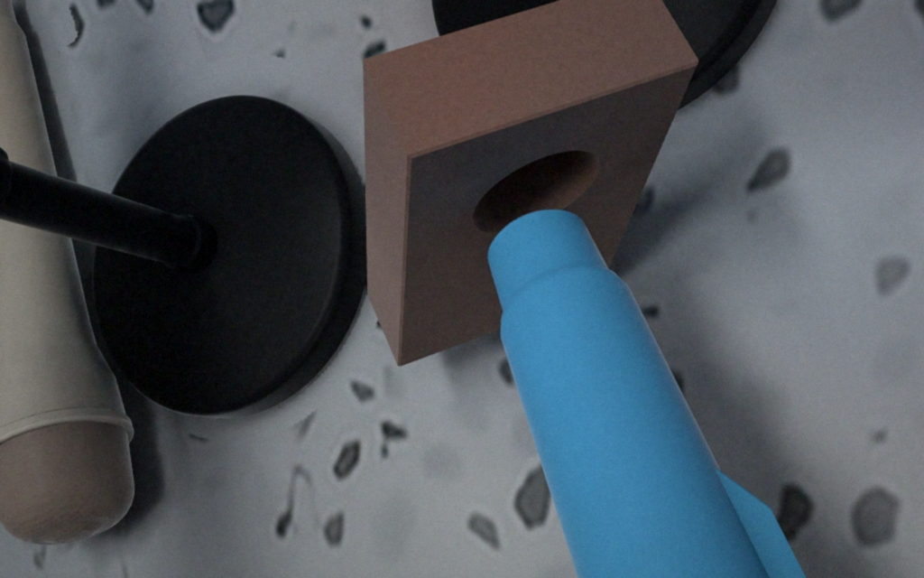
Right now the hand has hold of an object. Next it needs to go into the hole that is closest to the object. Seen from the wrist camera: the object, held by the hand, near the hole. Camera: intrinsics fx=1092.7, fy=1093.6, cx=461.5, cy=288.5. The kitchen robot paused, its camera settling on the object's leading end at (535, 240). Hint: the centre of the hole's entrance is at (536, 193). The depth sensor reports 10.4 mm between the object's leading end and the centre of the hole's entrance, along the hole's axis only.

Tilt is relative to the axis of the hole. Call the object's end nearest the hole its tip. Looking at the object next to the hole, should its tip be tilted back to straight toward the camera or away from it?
Its tip should be tilted back toward the camera.
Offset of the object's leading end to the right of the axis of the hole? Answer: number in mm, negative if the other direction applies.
-5.1
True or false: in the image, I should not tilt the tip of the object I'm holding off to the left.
False
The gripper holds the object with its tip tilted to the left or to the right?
The tip is tilted to the right.
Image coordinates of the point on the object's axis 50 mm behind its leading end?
(612, 429)
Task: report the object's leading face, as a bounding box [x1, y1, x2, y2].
[485, 204, 583, 274]
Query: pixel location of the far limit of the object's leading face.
(548, 267)
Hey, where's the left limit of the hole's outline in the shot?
(474, 224)
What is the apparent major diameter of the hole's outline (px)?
139 px
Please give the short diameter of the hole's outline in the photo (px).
57 px
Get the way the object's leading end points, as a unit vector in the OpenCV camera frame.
[-0.26, -0.76, 0.59]
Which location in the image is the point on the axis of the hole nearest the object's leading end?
(556, 231)
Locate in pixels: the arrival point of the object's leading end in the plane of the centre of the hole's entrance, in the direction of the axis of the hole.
(515, 202)
